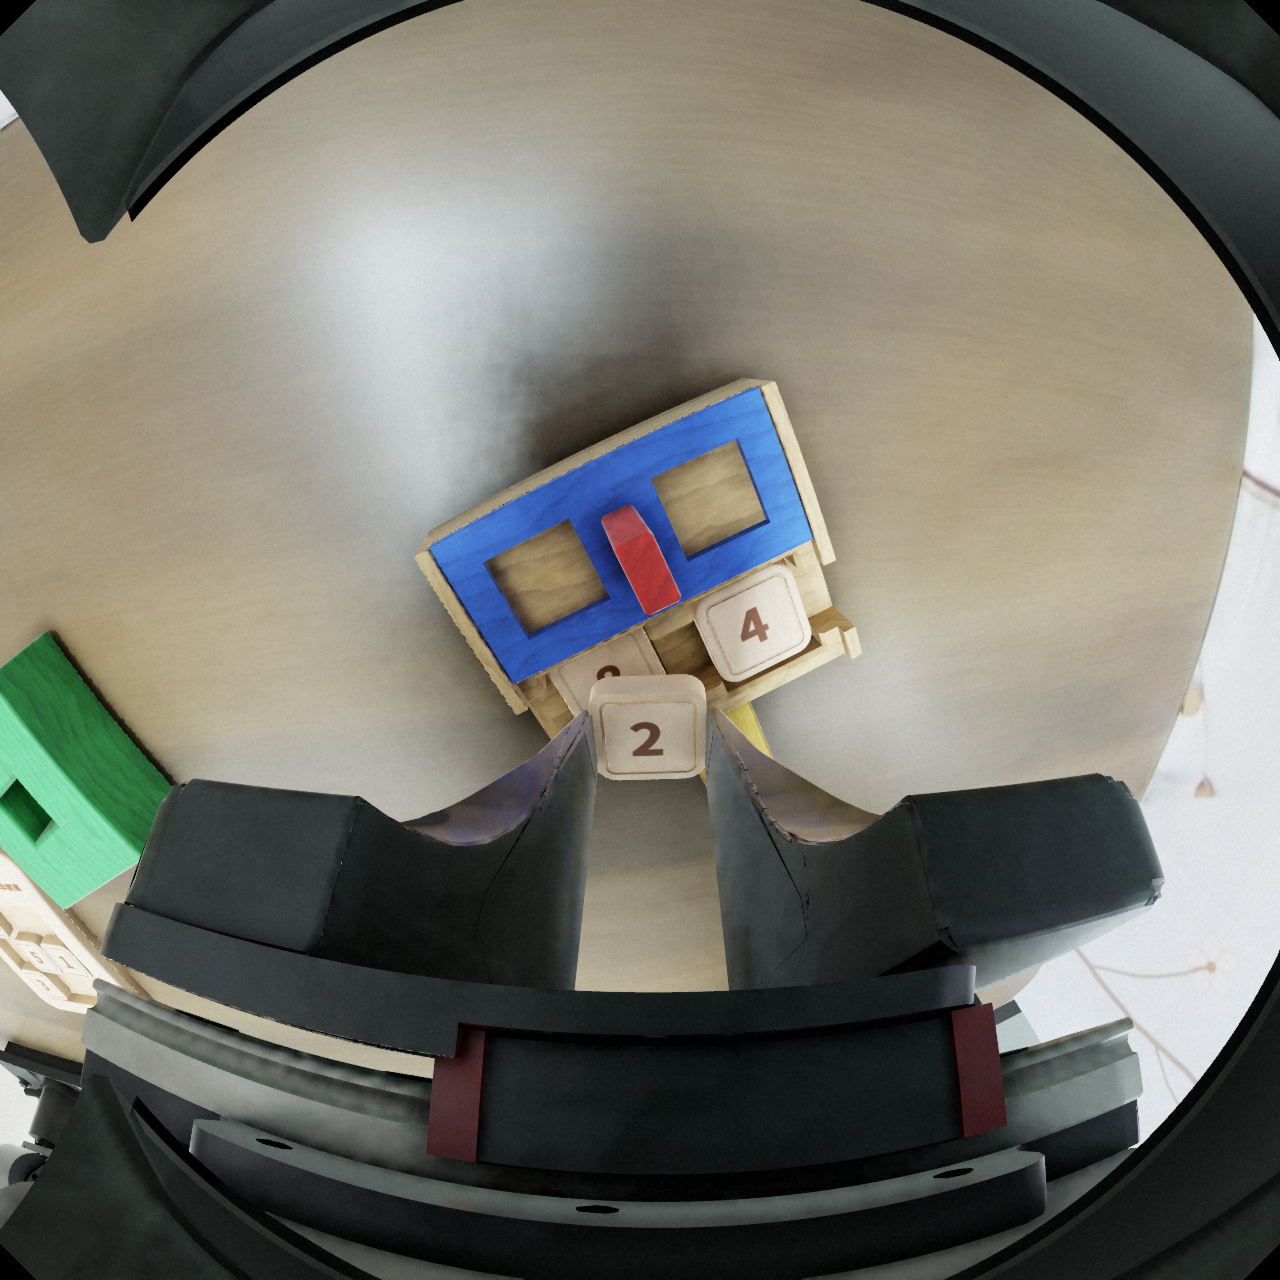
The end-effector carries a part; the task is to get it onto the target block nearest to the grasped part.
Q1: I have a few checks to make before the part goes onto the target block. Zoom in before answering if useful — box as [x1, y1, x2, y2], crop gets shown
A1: [440, 500, 760, 820]
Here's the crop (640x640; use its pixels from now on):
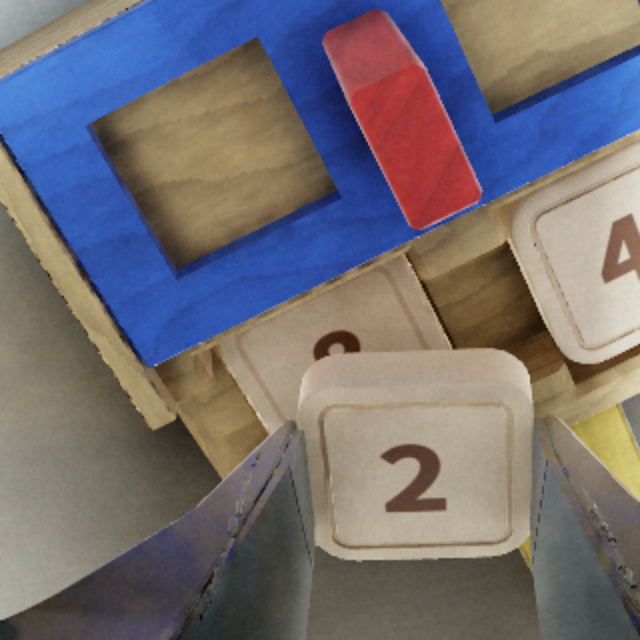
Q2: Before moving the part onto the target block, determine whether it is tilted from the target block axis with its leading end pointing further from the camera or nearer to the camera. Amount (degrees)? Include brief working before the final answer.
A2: If it were straight, the part would be seen about 35° from end-on
It's seen about 38° from end-on
Its rear end leans 38 - 35 = 3° further from the camera, so its leading end points nearer to the camera
Answer: Nearer, 3°
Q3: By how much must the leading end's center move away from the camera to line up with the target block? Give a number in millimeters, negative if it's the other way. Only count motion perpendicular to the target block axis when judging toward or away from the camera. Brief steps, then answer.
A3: Leading end at [418, 440], target block at [342, 363]
Gap along the axis ≈ 16.1 mm
Pushed straight on, it lands at [397, 376]
Its miss has a component of 28.4 px further from the camera
Scale that way ≈ 6.26 px/mm
Offset = 28.4 / 6.26 = 4.5 mm
Answer: -4.5
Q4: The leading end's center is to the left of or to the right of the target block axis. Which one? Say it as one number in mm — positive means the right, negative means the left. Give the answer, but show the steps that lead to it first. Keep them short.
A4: Leading end at [418, 440], target block at [342, 363]
Gap along the axis ≈ 16.1 mm
Pushed straight on, it lands at [397, 376]
Its miss has a component of 49.0 px to the right
Scale that way ≈ 7.32 px/mm
Offset = 49.0 / 7.32 = 6.7 mm
Answer: 6.7
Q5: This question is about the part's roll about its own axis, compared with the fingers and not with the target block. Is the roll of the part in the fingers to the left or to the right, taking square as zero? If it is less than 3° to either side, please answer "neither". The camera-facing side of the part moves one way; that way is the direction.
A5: neither
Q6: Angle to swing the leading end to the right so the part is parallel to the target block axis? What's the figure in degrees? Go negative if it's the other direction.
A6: -12
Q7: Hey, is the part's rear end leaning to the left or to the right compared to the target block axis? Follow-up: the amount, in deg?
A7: Left, 12°
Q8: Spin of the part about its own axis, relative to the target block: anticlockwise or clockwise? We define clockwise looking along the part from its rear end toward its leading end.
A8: Clockwise
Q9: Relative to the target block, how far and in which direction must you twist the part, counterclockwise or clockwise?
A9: Twist it 21° counterclockwise.
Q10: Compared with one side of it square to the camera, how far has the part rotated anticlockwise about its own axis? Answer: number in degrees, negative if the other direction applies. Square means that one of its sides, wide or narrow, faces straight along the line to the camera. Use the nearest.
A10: 3
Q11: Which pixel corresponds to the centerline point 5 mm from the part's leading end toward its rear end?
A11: [418, 465]
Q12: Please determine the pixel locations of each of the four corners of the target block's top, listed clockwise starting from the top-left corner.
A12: [200, 328], [393, 233], [475, 395], [297, 480]
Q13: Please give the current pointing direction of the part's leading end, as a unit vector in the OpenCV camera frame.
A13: [0.02, -0.51, 0.86]
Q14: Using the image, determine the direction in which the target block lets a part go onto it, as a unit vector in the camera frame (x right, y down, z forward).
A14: [-0.17, -0.43, 0.89]
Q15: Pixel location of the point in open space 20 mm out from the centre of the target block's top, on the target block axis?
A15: [363, 444]
